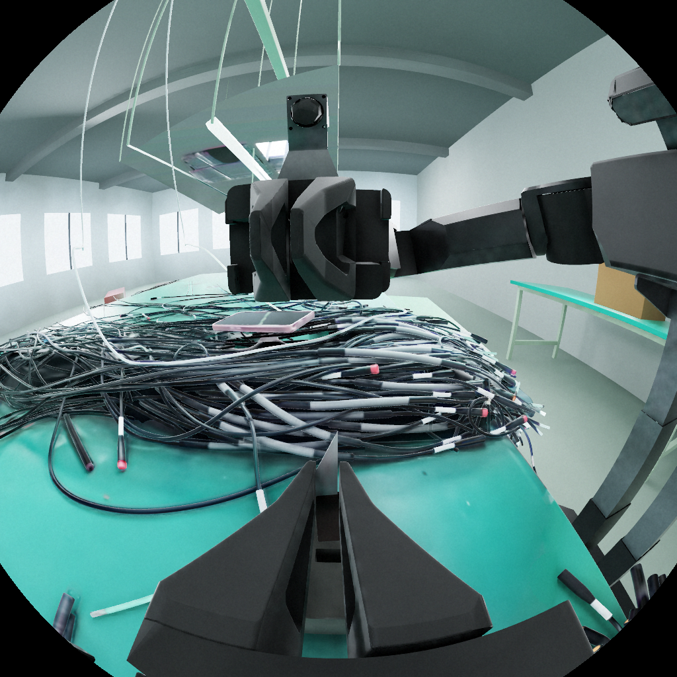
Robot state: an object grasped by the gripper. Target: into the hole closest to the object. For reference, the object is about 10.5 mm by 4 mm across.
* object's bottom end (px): [329, 539]
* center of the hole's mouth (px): [330, 555]
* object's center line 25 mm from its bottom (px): [328, 507]
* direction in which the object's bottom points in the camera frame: [0.00, 0.96, 0.28]
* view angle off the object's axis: 33°
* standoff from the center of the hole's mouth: 10.0 mm
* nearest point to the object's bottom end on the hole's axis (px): [330, 546]
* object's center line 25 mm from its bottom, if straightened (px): [328, 509]
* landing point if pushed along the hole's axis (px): [329, 548]
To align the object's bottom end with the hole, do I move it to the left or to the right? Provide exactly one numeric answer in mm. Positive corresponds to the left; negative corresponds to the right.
-0.3
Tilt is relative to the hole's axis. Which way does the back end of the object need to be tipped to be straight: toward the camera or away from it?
The back end needs to be tipped toward the camera.
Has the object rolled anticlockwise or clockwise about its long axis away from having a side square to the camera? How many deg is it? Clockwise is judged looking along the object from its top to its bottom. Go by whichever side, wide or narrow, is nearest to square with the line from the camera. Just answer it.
4° anticlockwise
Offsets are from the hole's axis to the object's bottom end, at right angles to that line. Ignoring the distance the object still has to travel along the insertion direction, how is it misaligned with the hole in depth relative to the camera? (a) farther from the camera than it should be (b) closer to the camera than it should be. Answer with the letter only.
a
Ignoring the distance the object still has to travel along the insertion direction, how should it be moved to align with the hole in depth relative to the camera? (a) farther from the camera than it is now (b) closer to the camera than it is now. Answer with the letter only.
b
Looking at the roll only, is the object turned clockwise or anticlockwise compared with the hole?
anticlockwise
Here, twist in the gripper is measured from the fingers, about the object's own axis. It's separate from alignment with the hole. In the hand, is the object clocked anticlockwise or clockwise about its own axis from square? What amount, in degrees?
6° anticlockwise
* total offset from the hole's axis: 4.1 mm
